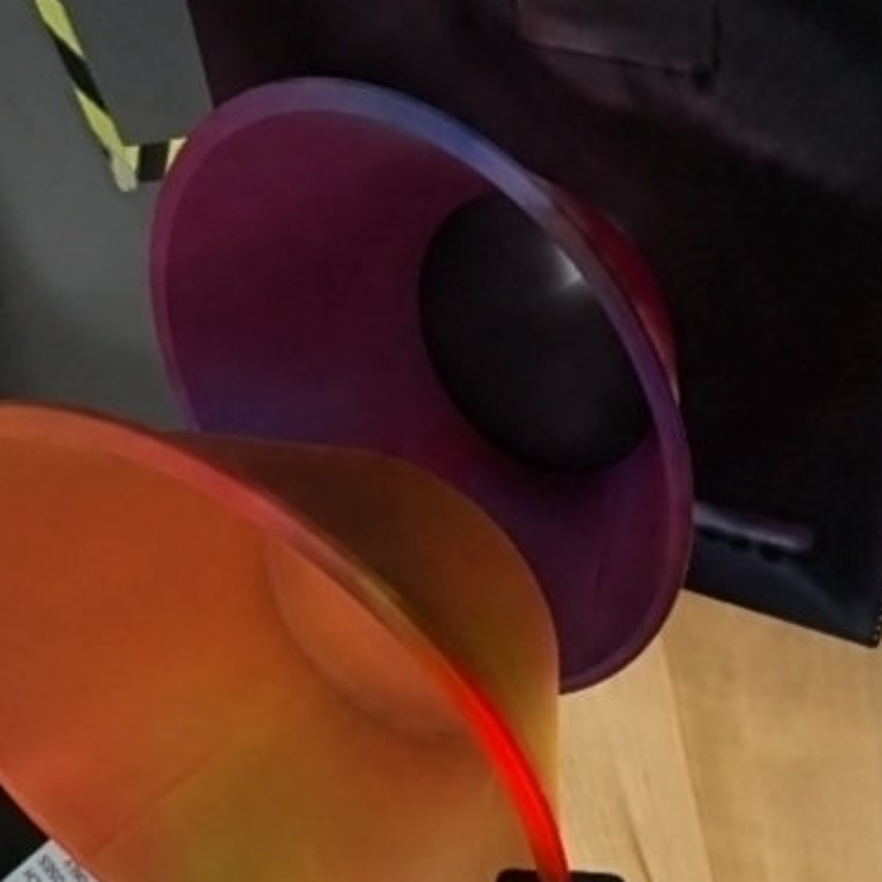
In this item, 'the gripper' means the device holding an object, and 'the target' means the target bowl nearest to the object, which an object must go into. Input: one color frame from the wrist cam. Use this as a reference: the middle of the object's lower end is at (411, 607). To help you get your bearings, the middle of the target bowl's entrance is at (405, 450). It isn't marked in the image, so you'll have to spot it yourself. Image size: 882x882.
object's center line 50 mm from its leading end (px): (246, 772)
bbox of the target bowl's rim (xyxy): [164, 117, 664, 682]
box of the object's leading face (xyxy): [269, 447, 560, 738]
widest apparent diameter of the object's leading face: 346 px
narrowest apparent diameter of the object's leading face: 223 px
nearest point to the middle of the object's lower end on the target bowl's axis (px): (334, 510)
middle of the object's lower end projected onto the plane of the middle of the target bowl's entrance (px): (474, 543)
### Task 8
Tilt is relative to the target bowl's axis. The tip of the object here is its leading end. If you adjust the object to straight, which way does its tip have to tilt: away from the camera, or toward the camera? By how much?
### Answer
Toward the camera, 5 degrees
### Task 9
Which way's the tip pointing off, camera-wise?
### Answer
Away from the camera.
